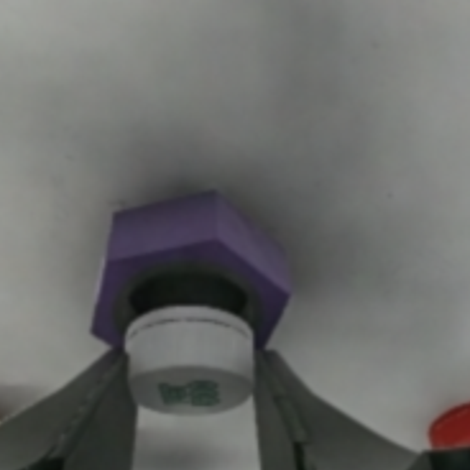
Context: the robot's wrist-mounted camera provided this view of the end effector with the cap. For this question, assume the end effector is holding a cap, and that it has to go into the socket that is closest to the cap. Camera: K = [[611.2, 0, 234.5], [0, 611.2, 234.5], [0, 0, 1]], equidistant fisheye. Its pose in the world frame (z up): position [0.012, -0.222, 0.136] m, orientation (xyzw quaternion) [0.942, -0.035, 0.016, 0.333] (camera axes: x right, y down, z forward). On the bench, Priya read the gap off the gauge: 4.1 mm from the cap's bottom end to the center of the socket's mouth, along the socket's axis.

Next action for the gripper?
Swing the cap's rear end 13 deg closer to the camera, pivoting on its leading end. Move the cap 3.3 mm closer to the camera. Then guide it straight in.

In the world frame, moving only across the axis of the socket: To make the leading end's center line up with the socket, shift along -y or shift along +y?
+y

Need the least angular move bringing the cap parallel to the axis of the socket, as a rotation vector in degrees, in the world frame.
[-13, 2, 0]

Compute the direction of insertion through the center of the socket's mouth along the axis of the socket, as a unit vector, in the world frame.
[0.00, 0.00, -1.00]

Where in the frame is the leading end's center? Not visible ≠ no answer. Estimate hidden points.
[189, 338]

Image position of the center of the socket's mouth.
[188, 317]

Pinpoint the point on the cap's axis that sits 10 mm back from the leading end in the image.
[189, 376]

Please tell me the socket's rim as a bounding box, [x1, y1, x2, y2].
[123, 269, 252, 358]

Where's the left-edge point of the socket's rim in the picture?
[123, 316]

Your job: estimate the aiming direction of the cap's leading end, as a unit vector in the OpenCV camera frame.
[-0.03, -0.79, 0.62]

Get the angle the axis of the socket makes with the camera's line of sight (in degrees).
46

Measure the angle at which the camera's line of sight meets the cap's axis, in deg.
61

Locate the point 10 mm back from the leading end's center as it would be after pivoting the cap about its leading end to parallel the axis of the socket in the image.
[189, 371]

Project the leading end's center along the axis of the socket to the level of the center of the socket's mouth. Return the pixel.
[189, 326]
